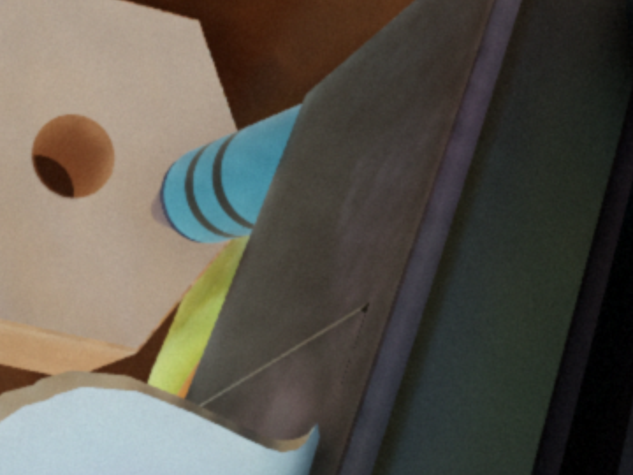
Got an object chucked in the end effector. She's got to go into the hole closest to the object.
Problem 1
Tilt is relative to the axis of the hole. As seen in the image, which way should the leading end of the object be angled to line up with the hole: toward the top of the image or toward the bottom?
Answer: bottom
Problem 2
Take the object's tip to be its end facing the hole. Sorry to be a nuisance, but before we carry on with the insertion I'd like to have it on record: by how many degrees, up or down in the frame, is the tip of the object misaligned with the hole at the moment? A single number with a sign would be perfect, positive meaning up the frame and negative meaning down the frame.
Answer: +5°
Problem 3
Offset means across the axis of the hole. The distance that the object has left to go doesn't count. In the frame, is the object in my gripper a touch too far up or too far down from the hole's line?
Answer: down
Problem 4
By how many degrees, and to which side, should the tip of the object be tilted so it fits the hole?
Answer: 2° to the right
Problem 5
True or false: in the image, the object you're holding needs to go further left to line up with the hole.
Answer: True
